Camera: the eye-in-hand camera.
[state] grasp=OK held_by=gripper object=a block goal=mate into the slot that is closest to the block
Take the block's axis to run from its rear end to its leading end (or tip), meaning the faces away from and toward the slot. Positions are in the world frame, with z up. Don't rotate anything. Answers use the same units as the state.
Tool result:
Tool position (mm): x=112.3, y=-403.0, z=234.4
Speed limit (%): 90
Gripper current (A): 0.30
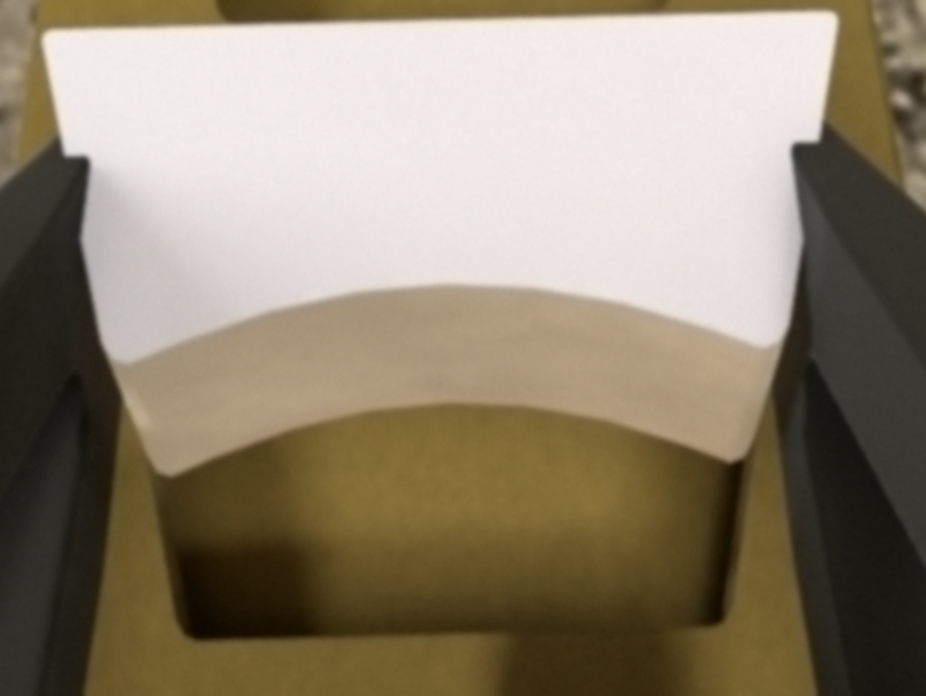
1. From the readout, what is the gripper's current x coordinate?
112.3 mm

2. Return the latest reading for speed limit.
90%

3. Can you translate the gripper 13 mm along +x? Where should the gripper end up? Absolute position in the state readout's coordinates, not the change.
x=125.3, y=-403.0, z=234.4
